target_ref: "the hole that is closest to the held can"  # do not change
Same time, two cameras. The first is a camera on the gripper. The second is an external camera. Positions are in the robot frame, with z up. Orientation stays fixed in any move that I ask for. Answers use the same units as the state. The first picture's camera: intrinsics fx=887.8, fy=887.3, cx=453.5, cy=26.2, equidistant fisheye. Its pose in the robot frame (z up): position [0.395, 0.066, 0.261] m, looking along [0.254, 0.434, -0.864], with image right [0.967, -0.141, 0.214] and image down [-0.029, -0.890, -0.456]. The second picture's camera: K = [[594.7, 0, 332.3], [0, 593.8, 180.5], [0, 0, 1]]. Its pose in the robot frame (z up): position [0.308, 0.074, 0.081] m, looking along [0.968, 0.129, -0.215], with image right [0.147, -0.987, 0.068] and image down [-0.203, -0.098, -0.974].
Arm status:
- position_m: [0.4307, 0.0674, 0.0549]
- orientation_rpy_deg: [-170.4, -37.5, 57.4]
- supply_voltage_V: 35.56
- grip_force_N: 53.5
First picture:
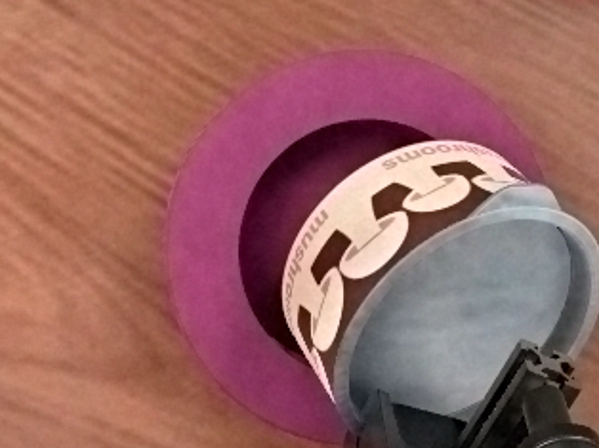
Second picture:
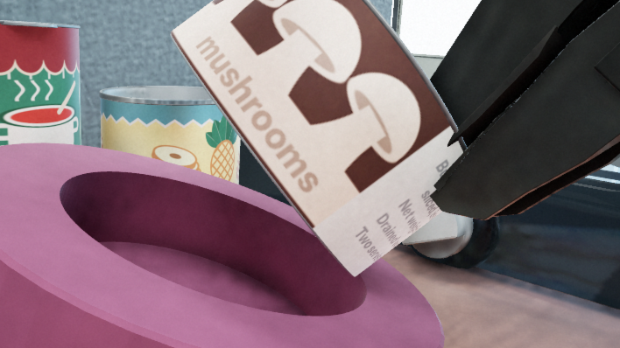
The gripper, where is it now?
[0.4307, 0.0674, 0.0549]
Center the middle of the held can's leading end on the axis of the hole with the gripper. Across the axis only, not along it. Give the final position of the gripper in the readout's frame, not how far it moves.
[0.4258, 0.0685, 0.0557]
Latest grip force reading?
53.5 N
